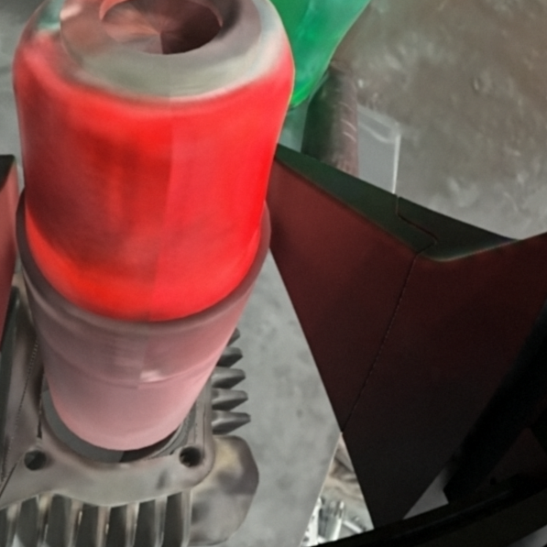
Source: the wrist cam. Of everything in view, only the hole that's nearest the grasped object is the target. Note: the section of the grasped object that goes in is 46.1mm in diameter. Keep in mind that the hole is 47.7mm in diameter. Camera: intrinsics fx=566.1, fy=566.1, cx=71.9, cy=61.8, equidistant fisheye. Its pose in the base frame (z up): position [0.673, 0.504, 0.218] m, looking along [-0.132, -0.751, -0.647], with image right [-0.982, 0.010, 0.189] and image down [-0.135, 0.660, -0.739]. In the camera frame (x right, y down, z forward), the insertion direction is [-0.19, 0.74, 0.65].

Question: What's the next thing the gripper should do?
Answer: Tilt the grasped object's rear end 13° right, pivoting on its leading end. Shift the grasped object 0.5 mm left and 2.1 mm toward the bottom of the picture. Then push it straight in.
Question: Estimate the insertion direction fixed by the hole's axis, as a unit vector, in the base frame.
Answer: [0.00, 0.00, -1.00]
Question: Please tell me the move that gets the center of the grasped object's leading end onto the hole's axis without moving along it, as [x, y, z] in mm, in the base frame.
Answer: [0.6, 2.1, 0.0]
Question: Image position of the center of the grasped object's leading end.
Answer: (123, 382)
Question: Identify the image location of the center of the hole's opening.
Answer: (115, 394)
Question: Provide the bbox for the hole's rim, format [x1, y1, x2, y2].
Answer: [43, 331, 182, 461]
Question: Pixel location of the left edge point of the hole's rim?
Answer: (42, 391)
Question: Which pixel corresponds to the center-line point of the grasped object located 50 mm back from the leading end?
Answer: (131, 320)
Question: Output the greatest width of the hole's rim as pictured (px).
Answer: 142 px
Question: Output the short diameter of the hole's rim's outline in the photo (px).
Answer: 130 px
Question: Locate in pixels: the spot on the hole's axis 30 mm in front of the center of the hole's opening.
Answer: (141, 368)
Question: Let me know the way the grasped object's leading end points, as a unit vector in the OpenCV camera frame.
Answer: [0.03, 0.77, 0.63]
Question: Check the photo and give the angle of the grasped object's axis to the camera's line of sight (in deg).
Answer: 19°
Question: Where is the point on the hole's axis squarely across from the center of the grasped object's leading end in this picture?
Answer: (121, 388)
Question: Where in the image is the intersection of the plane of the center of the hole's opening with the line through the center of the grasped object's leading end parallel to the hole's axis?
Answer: (116, 389)
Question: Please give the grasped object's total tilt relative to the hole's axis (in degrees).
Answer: 13°
